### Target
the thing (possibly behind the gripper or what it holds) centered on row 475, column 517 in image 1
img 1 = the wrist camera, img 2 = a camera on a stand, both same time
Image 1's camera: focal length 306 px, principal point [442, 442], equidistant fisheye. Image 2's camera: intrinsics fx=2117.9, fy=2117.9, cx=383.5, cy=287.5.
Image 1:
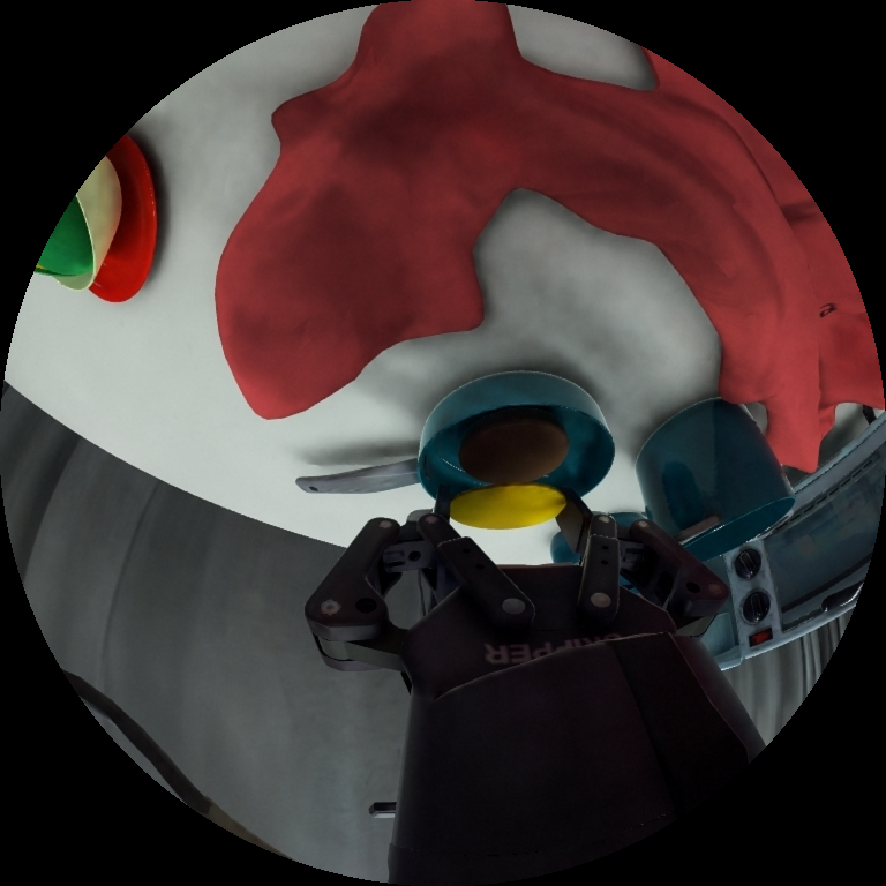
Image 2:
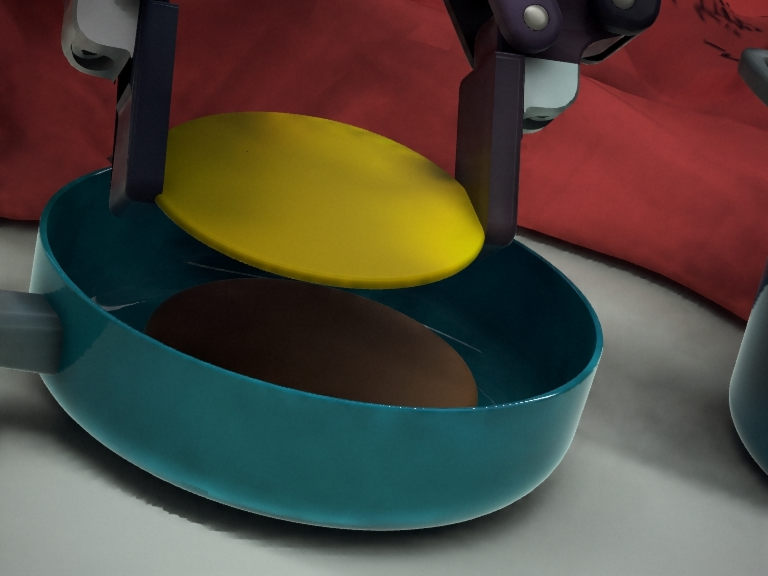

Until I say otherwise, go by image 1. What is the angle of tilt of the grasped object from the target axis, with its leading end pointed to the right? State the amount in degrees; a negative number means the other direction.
1.6

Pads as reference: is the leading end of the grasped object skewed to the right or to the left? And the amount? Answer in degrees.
Unclear from this view: probably between 23.0° left and 33.0° right. I'd look again from closer, or from another side.

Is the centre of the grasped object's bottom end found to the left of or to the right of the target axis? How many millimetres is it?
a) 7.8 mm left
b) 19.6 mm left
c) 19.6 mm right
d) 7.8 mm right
a

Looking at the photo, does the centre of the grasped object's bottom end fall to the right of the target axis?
No

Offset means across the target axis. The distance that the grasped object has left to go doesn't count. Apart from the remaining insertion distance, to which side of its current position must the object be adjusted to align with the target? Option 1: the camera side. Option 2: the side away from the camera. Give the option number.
1

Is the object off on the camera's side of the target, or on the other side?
the other side

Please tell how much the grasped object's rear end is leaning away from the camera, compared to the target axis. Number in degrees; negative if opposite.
4.5

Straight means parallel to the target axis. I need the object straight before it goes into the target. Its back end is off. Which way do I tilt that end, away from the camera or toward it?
Toward the camera.

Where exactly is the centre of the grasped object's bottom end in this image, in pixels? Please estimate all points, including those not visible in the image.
[506, 507]

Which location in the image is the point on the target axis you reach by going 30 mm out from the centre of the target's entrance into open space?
[522, 524]

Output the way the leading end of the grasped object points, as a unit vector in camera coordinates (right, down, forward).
[0.04, -0.83, 0.55]

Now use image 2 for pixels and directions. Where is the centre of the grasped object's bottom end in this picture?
[314, 200]

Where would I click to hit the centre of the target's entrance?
[324, 273]

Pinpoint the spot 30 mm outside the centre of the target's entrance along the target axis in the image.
[357, 132]

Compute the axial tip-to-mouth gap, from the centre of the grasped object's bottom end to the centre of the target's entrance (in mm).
17.2

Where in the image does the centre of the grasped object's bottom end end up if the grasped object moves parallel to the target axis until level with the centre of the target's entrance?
[295, 281]

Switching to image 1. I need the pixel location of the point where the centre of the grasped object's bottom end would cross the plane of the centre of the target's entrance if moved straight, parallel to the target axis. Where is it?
[504, 480]

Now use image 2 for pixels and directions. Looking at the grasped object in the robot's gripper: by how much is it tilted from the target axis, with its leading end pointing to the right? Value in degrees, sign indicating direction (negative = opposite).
-0.6
